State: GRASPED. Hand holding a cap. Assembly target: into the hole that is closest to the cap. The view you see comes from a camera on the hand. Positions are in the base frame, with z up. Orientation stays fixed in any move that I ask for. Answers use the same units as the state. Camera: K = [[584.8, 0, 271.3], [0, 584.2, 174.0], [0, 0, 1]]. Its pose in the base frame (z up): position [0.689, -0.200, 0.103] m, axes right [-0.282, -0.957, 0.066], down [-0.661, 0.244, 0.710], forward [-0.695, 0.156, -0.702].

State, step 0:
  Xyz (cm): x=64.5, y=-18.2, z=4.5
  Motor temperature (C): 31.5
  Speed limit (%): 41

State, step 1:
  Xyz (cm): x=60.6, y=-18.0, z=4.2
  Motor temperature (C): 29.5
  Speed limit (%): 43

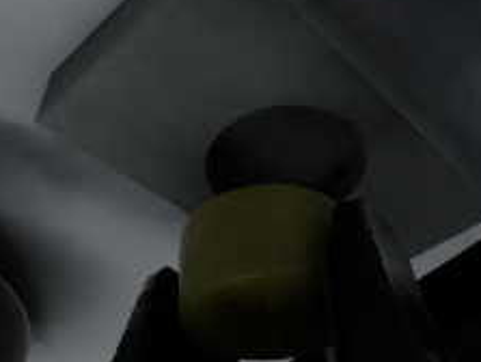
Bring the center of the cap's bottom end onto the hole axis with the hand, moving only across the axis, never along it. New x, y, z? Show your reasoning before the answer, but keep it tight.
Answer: Now at x=60.6, y=-18.0, z=4.2
Move by x=-0.4, y=-0.4, z=0.0
x: 60.6 - 0.4 = 60.2
y: -18.0 - 0.4 = -18.4
z: 4.2 + 0.0 = 4.2
Final answer: x=60.2, y=-18.4, z=4.2
